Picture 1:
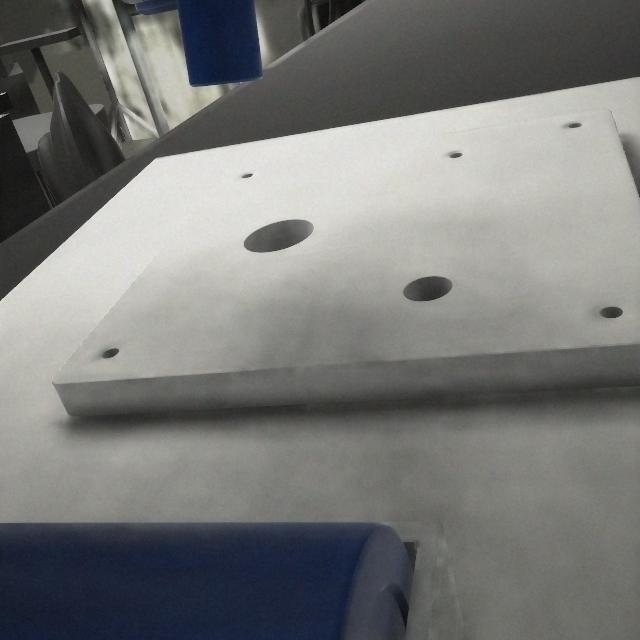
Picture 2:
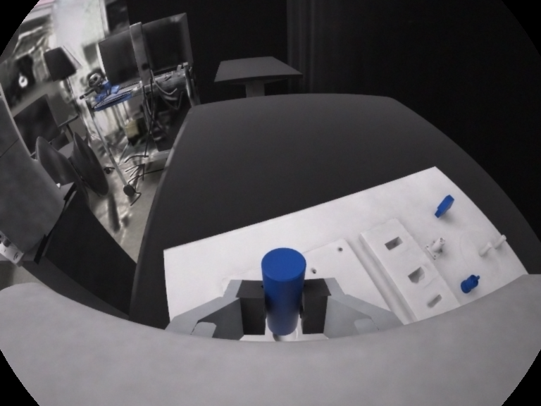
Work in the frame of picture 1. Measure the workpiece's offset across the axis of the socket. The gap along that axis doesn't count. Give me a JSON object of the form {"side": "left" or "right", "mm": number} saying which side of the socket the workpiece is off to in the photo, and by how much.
{"side": "left", "mm": 2}
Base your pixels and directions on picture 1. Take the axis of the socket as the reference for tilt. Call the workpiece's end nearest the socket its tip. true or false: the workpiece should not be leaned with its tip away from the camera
false
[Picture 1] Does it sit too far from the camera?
Yes.
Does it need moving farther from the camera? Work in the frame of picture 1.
No.
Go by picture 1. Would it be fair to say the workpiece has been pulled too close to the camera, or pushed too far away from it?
pushed
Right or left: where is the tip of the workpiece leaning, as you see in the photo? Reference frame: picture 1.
left
